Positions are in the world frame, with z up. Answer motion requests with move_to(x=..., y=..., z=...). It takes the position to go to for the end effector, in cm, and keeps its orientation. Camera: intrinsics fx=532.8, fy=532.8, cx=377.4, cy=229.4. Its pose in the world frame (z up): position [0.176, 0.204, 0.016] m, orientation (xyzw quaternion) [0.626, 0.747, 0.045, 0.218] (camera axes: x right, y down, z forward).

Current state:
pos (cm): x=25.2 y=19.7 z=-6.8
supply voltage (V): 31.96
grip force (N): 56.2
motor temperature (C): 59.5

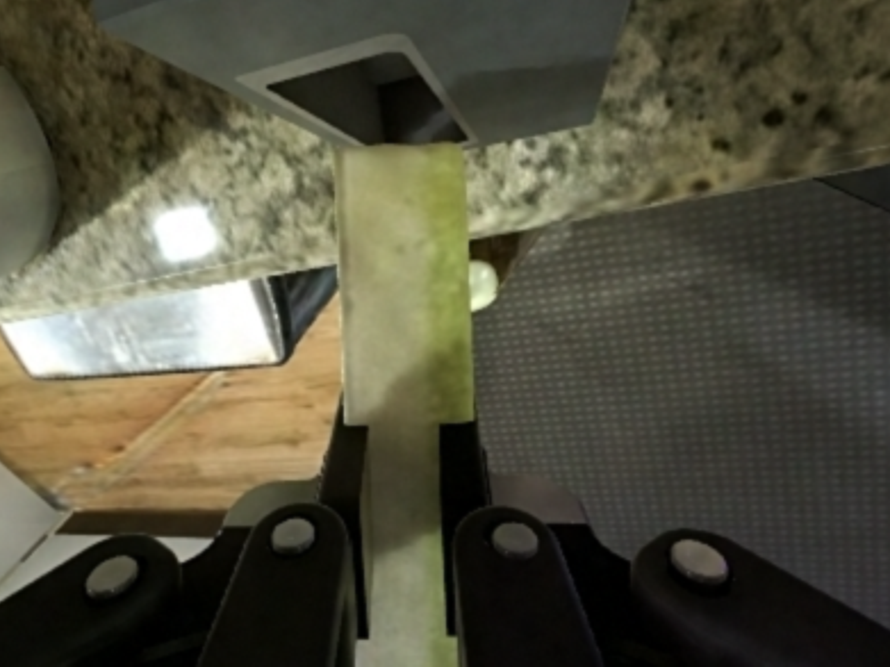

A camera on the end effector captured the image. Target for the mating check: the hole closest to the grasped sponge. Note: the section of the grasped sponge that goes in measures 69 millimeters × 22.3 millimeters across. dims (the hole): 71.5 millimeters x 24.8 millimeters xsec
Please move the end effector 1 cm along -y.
move_to(x=25.2, y=18.7, z=-6.8)
